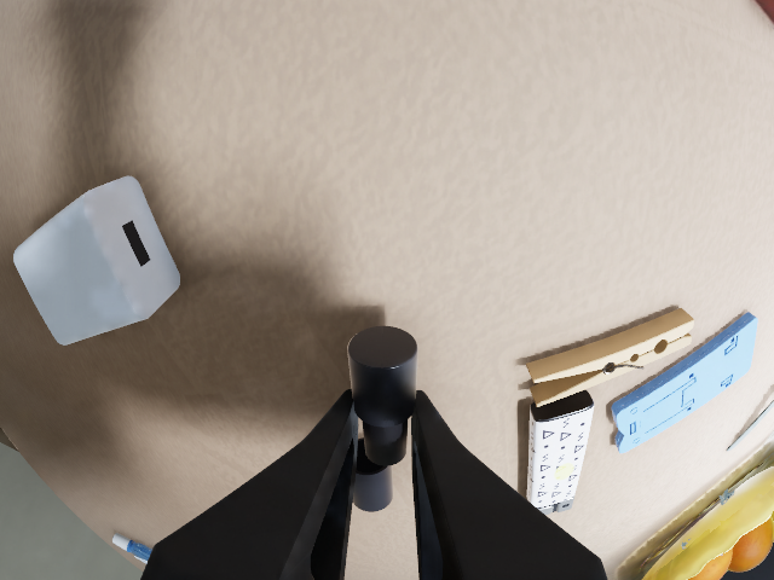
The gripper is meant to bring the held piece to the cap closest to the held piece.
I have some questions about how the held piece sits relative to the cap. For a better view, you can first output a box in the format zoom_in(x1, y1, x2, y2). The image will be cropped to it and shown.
zoom_in(230, 310, 490, 570)
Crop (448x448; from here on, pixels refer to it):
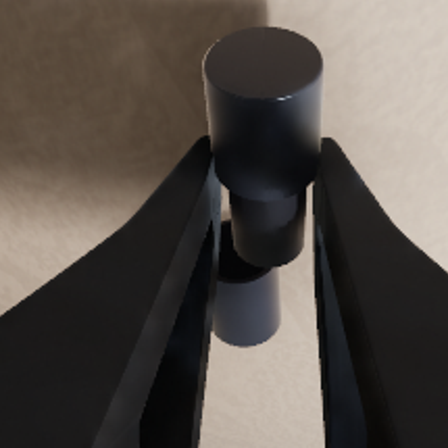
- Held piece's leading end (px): (269, 239)
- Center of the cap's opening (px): (237, 249)
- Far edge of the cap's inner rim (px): (235, 221)
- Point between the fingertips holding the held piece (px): (267, 163)
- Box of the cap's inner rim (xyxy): [200, 221, 274, 279]
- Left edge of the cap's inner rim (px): (200, 251)
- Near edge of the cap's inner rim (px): (239, 279)
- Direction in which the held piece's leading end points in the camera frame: [0.02, 0.87, 0.48]
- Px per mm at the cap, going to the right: 4.8
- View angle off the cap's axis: 37 degrees
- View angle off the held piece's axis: 36 degrees
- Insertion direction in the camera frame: [0.03, 0.89, 0.46]
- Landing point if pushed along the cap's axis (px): (270, 273)
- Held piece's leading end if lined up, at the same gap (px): (233, 214)
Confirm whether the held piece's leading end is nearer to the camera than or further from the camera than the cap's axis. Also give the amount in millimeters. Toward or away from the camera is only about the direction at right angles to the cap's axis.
7 mm nearer
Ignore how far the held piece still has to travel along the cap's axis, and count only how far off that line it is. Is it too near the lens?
Yes
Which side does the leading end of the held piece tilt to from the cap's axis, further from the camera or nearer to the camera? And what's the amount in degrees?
1 degree further
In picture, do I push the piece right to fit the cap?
No
